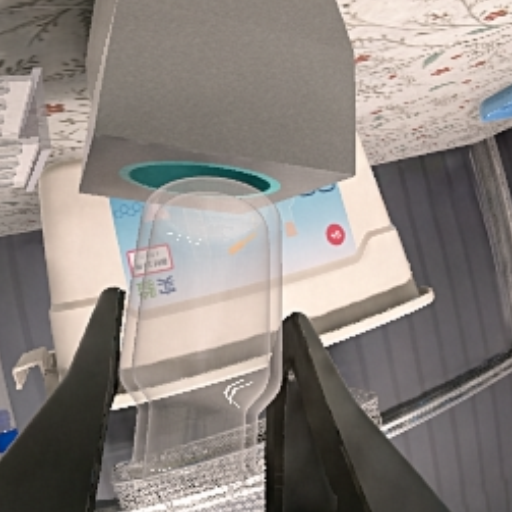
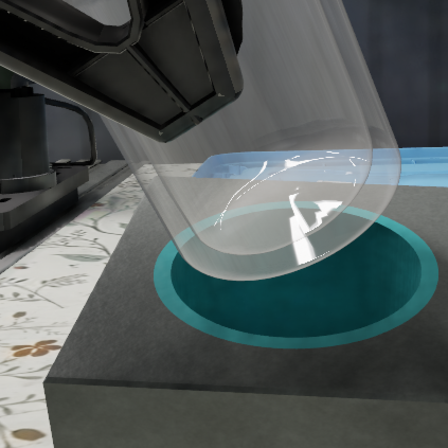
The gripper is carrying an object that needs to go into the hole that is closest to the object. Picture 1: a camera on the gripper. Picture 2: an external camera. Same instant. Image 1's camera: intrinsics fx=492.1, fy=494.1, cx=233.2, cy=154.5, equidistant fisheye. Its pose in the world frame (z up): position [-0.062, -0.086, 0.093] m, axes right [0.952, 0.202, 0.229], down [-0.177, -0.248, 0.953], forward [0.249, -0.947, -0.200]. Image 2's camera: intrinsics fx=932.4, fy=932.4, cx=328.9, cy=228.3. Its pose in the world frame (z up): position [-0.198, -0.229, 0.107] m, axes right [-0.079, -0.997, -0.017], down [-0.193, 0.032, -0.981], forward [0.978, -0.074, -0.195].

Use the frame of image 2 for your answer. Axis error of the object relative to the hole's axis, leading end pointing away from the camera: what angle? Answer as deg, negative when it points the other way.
5

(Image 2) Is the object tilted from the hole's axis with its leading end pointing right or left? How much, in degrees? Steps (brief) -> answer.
Leading end at (295, 212)
20 mm back along its center line: (250, 119)
If it were straight, that would be at (294, 107)
The difference has a component of 44.0 px left
At about 5.95 px/mm, that's 44.0 / 5.95 = 7.4 mm
Its tail end leans asin(7.4 / 20) = 22° that way, so its leading end points right
=> right, 22°

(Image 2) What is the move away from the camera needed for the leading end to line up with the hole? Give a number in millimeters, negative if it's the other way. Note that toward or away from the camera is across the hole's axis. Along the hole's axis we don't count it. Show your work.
Image 2: leading end at (295, 212), hole at (296, 265)
Image 1: leading end at (212, 209), hole at (199, 182)
Let g be the gap along the axis, d the offset away from image 2's camera, and s the offset to the right in image 2
s ≈ -0.2 mm
In image 2 it looks 9.4 mm out along the axis: 0.86 g + 0.51 d = 9.4
In image 1 it looks 4.7 mm across the axis (right is positive): 0.99 d - 0.16 s = 4.7
Solving: g = 8.1 mm, d = 4.7 mm
=> -4.7
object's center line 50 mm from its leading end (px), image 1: (200, 369)
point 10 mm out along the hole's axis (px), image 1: (196, 214)
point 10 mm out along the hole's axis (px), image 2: (296, 215)
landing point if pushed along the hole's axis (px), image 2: (295, 252)
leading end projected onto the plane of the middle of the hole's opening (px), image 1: (214, 184)

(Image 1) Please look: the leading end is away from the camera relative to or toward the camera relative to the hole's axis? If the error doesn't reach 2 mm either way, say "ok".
ok
